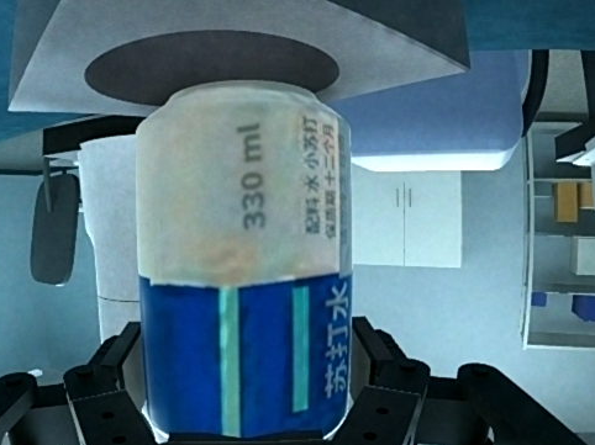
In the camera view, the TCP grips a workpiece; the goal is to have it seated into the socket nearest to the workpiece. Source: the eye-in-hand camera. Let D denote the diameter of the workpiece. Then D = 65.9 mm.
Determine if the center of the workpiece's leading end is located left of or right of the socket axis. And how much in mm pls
right, 8.6 mm

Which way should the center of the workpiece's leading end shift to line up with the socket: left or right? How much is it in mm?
left, 8.6 mm

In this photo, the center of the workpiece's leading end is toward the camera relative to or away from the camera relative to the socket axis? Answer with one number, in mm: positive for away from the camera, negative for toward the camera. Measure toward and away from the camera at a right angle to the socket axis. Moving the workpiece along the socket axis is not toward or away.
22.5

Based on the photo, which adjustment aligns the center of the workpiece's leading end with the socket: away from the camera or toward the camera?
toward

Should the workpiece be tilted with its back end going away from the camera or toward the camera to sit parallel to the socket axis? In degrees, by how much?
0°

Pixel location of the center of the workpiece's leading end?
[242, 101]

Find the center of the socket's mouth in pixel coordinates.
[212, 79]

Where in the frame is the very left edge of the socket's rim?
[89, 87]

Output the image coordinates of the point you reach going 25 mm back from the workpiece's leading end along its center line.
[243, 180]

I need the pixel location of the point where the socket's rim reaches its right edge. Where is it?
[336, 79]

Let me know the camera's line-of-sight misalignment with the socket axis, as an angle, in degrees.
73°

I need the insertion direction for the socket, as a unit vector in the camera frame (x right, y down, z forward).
[-0.02, -0.99, -0.11]

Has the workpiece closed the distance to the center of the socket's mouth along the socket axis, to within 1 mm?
yes

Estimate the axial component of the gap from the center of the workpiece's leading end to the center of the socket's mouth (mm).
0.8 mm

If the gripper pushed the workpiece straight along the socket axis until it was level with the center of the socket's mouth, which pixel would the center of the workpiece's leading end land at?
[242, 99]
